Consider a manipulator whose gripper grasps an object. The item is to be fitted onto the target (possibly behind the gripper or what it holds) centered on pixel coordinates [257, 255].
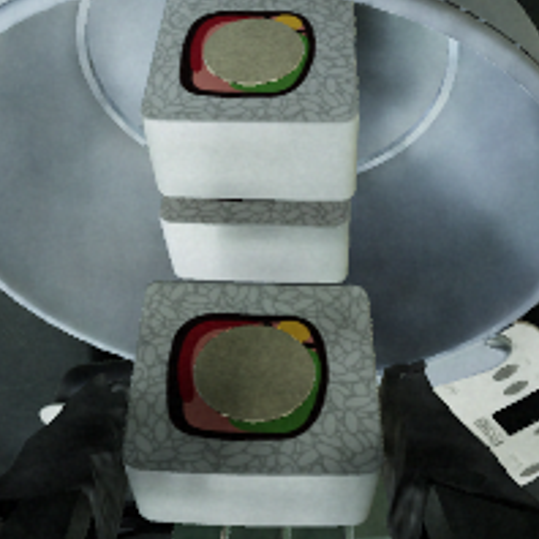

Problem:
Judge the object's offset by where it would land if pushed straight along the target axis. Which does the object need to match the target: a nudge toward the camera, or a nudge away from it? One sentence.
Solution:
It needs a nudge away from the camera.
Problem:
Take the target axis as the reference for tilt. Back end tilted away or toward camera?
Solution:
toward
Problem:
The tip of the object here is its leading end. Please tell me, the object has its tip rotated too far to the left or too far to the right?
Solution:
Too far to the left.
